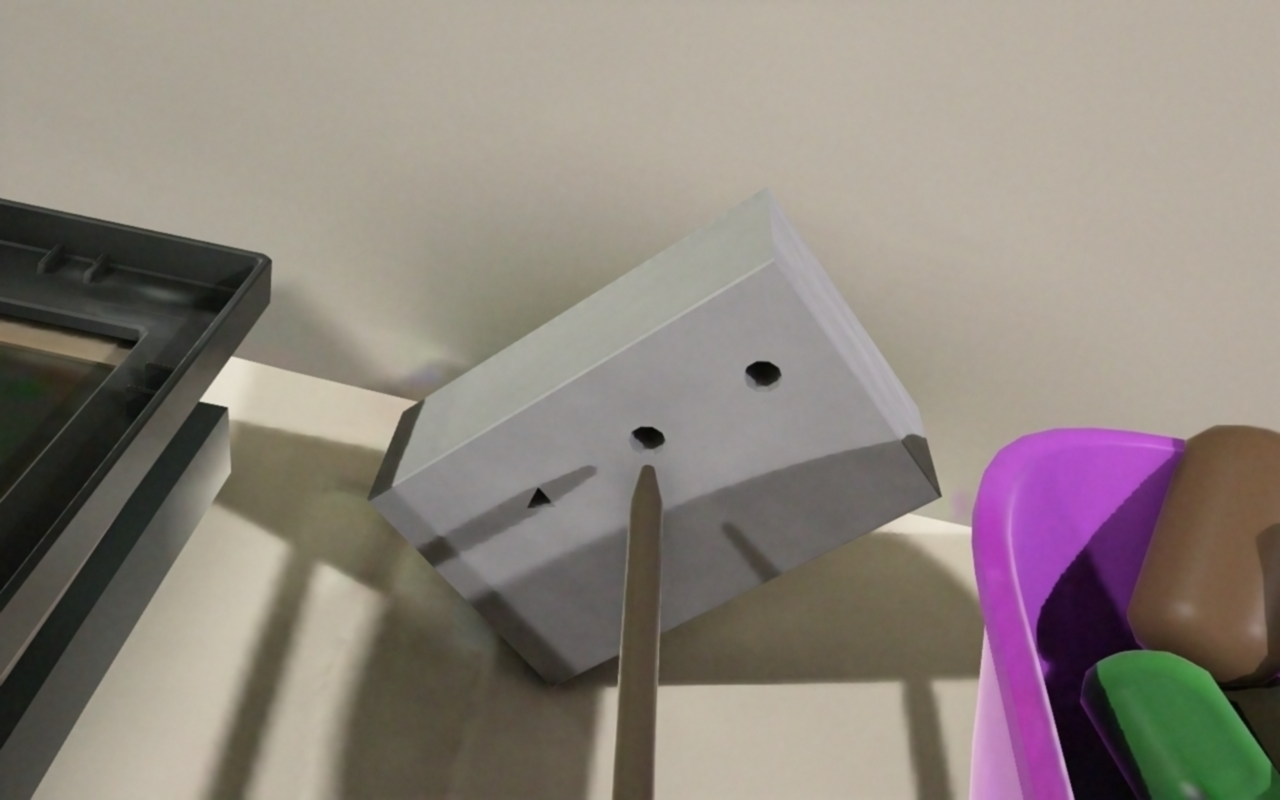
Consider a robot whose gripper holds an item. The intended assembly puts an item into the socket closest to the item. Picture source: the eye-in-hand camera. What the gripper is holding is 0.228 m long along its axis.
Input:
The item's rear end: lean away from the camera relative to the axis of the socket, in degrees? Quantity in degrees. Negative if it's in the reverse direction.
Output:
+3.3
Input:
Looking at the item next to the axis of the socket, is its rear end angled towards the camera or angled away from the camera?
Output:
Away
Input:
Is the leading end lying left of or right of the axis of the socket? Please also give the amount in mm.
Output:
Right, 0.5 mm
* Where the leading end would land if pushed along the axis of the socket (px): (650, 440)
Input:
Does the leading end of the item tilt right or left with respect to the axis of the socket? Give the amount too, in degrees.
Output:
Left, 1.4 degrees
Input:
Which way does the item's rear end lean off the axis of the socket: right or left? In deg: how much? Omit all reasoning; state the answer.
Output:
Right, 1.4 degrees
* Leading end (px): (647, 470)
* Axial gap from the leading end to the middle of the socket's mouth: 9.0 mm
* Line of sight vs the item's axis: 38.7 degrees
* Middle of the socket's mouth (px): (647, 441)
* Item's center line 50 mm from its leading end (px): (638, 701)
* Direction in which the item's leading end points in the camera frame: [0.03, -0.58, 0.82]
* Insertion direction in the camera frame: [0.05, -0.53, 0.85]
